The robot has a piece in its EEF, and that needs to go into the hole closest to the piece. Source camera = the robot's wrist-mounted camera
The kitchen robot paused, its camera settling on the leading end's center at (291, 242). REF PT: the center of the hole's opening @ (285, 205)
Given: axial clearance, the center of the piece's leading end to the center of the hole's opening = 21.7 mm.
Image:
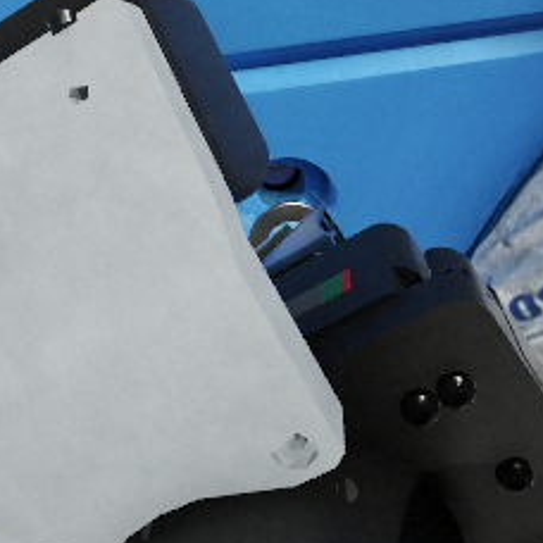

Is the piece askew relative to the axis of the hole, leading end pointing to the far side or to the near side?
Far side
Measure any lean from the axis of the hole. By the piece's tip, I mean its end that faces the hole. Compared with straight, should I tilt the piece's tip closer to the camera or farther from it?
Closer to the camera.
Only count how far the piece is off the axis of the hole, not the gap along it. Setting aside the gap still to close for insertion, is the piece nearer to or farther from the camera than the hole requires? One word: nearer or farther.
farther
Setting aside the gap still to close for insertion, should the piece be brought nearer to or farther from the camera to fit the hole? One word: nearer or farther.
nearer
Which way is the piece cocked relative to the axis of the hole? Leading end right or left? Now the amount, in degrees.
Right, 3°
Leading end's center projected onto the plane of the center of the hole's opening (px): (285, 209)
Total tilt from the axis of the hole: 10°
